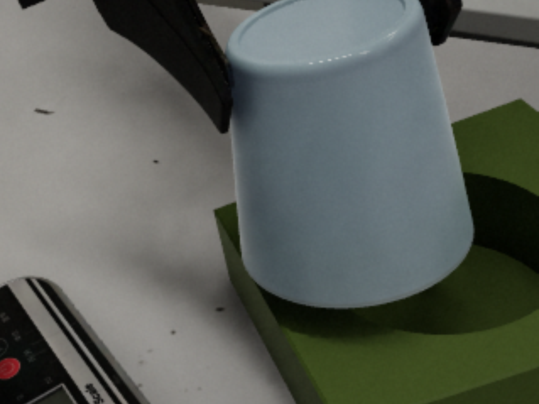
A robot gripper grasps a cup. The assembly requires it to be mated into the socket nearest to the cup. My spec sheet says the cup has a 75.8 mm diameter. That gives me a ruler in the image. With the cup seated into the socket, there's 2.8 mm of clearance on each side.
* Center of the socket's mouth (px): [435, 246]
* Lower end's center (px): [351, 237]
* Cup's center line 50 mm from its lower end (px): [332, 112]
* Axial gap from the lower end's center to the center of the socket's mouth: 12.7 mm
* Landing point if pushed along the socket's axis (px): [353, 262]
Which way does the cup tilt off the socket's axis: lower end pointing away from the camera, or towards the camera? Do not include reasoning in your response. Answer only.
Towards
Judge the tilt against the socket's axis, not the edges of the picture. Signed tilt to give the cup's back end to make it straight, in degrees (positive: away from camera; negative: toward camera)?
-6°
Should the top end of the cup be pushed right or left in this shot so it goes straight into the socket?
Right.
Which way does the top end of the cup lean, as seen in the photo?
Left
